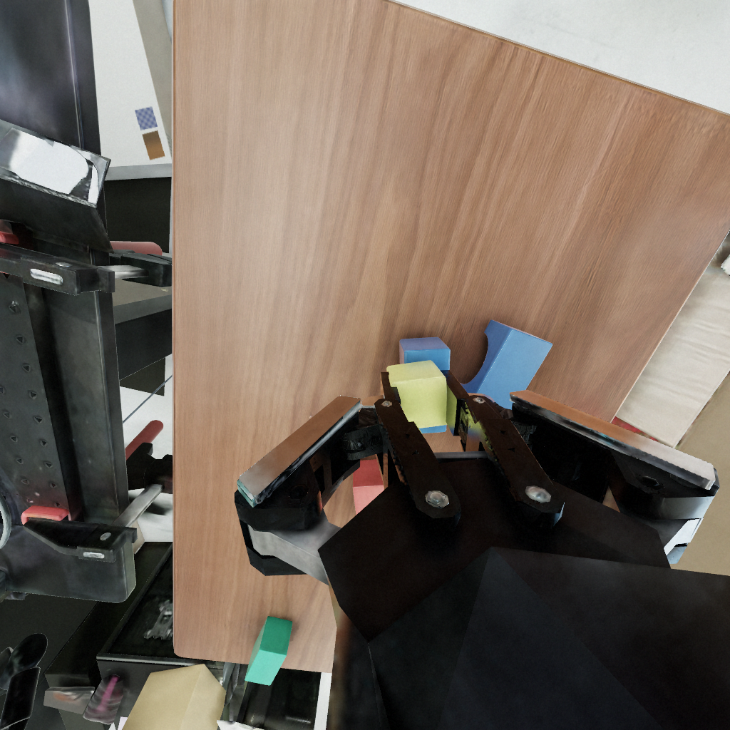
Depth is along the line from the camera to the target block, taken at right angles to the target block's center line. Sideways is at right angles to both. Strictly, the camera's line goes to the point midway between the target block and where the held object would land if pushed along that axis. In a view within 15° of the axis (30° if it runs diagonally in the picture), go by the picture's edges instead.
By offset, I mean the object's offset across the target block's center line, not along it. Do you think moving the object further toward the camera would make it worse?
Yes
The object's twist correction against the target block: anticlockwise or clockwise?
The twist correction is clockwise.
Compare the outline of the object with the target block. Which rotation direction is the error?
Counterclockwise
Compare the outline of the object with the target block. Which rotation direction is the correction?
Clockwise
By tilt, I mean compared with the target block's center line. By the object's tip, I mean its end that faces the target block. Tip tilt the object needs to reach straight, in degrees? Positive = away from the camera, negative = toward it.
-3°
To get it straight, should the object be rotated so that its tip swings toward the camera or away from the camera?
Toward the camera
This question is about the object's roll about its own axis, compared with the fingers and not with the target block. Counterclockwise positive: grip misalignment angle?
+7°
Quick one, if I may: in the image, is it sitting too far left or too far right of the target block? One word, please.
left
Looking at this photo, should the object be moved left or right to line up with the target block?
It should be moved right.
